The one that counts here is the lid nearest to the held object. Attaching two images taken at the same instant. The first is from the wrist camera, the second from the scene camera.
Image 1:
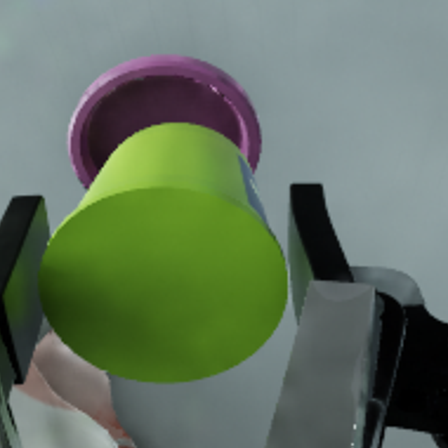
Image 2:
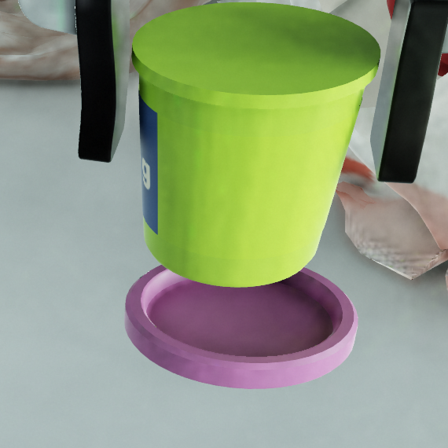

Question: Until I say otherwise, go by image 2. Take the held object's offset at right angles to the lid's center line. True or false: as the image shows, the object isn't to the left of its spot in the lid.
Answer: False
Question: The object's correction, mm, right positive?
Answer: 3.4 mm
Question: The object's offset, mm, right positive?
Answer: -3.4 mm
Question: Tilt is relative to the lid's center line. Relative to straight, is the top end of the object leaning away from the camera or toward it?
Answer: It leans 6 degrees toward the camera.
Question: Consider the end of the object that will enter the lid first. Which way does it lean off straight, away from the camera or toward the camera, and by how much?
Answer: Away from the camera, 6°
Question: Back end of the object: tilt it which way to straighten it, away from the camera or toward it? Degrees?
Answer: Away from the camera, 6°
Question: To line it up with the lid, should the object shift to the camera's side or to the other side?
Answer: the camera's side
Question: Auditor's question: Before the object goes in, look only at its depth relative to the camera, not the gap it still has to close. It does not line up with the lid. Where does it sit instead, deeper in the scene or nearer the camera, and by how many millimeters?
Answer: Deeper in the scene, 4.6 mm
